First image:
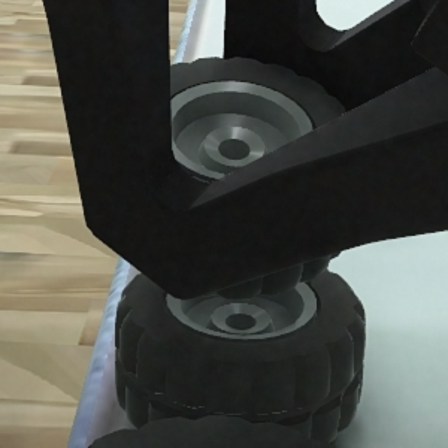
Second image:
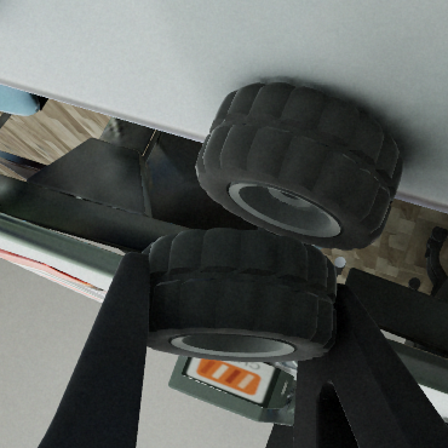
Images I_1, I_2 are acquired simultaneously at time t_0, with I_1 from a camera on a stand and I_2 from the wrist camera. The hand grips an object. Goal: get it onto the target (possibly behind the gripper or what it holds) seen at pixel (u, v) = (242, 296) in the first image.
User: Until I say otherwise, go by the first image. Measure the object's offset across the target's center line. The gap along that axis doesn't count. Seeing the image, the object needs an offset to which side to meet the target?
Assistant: The right

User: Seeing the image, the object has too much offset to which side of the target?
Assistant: The left

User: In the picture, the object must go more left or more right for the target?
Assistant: More right

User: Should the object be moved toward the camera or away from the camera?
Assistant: toward the camera

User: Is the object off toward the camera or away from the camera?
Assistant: away from the camera

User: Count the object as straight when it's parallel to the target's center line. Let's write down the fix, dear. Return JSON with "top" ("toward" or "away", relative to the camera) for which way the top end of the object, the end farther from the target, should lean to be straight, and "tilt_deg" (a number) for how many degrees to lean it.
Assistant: {"top": "away", "tilt_deg": 18}

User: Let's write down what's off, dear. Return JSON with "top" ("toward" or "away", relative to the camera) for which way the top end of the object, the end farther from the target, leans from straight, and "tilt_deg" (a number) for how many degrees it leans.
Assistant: {"top": "toward", "tilt_deg": 18}

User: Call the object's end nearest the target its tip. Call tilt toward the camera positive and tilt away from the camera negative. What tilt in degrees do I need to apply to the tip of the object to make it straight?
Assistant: +18°

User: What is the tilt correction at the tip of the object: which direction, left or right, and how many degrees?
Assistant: Right, 3°
